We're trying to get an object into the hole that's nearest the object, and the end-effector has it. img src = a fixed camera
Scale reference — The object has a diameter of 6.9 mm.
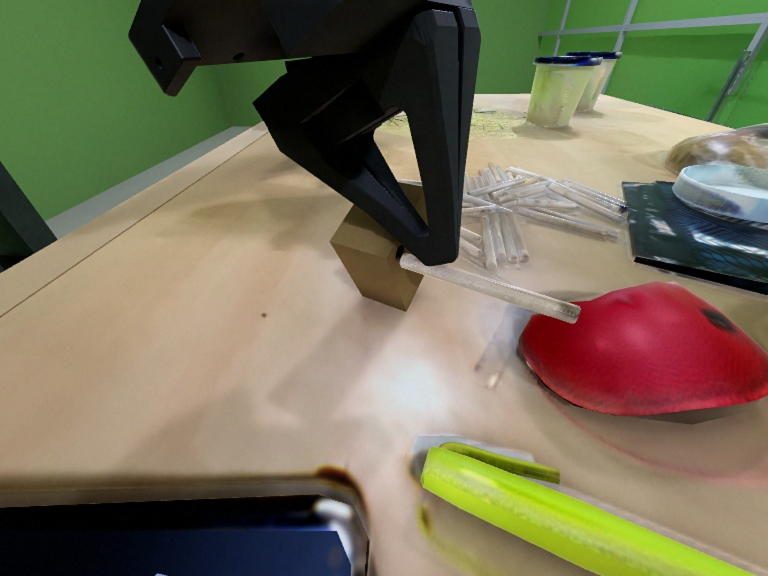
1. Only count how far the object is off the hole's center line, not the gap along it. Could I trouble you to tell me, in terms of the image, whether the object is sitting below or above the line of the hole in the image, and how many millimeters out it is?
Below, 2.2 mm
